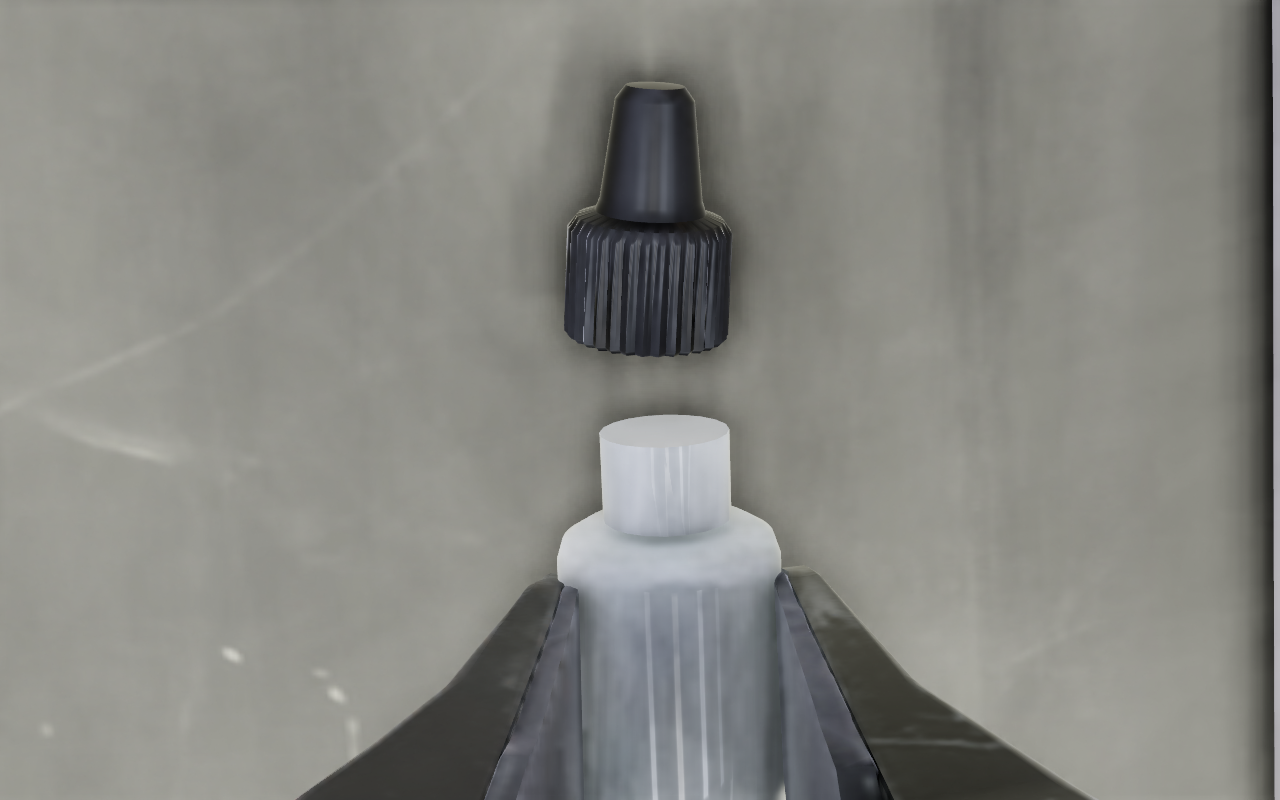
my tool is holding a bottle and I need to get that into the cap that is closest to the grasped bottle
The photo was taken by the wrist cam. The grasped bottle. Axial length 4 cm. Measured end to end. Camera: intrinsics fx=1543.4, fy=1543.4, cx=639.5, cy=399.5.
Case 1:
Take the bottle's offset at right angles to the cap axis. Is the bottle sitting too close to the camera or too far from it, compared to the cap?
Too close
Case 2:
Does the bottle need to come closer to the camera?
No.
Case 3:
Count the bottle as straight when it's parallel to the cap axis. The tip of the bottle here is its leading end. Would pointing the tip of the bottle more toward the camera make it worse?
No
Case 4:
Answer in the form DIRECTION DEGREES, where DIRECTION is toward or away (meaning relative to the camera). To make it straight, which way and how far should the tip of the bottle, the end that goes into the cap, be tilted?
toward 5
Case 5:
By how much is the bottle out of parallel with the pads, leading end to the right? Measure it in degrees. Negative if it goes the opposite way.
1
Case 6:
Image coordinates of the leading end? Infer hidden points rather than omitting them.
(664, 430)
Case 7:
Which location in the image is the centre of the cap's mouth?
(645, 335)
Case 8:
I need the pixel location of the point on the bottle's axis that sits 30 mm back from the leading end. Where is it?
(674, 732)
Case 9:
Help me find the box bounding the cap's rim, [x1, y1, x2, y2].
[579, 316, 711, 354]
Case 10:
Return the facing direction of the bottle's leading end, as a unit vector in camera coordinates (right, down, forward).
[-0.04, -0.97, -0.23]
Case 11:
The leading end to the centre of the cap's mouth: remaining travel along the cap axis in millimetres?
6.1 mm
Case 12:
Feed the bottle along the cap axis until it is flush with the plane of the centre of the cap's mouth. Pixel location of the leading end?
(667, 366)
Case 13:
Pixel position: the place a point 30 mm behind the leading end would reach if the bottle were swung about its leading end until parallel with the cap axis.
(650, 718)
